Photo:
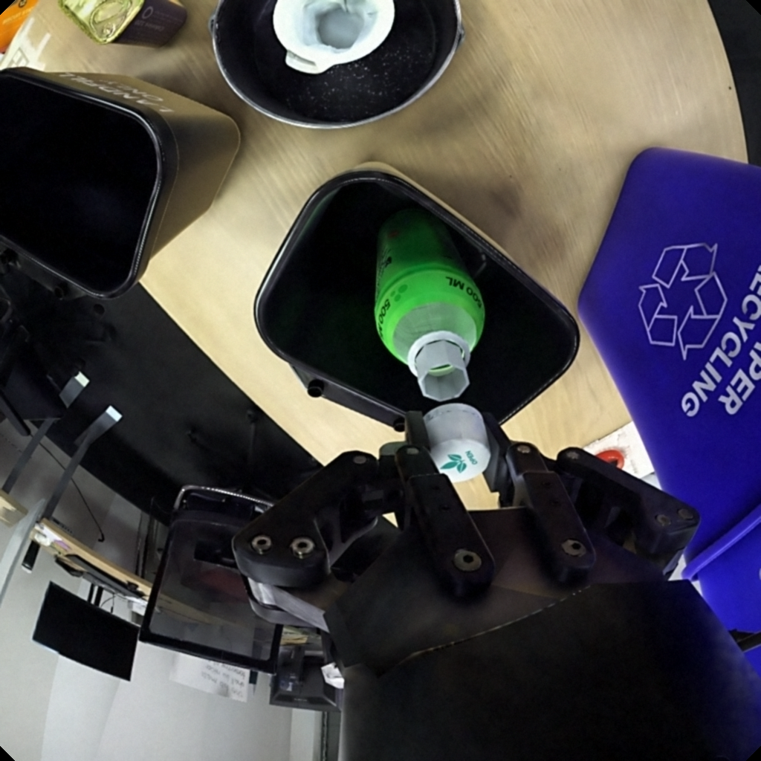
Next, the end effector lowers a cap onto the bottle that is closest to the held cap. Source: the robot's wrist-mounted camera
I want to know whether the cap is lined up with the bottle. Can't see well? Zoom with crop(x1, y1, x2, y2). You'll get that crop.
crop(340, 340, 530, 530)
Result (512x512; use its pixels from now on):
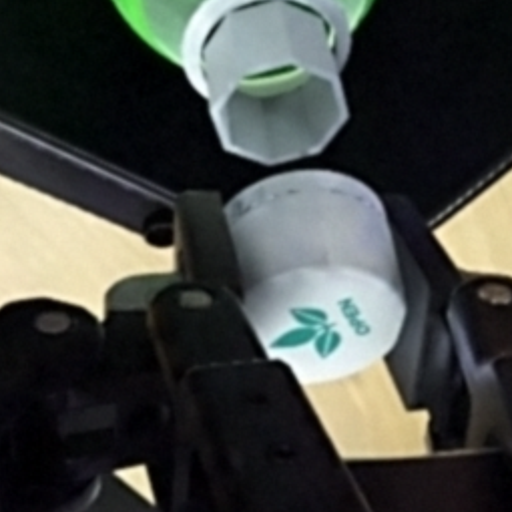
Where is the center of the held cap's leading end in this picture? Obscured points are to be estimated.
[298, 233]
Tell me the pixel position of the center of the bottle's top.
[280, 114]
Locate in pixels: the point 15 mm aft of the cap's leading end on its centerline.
[310, 302]
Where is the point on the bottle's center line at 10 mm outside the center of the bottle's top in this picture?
[288, 153]
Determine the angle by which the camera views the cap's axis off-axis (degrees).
47
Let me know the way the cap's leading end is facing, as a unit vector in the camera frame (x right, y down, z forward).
[0.01, -0.63, 0.77]
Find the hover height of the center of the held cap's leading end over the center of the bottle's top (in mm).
18.1
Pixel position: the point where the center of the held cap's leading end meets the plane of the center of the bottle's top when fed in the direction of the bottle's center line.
[284, 159]
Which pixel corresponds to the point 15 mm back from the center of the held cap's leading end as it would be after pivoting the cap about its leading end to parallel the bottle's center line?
[310, 304]
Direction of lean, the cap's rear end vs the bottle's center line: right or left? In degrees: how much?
0°
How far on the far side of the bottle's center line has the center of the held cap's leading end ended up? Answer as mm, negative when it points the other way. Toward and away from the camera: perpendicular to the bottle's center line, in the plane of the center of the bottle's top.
10.9
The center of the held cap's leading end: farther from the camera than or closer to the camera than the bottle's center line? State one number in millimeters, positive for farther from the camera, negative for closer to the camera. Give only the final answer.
10.9
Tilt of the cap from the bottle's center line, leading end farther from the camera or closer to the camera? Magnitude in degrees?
1° farther
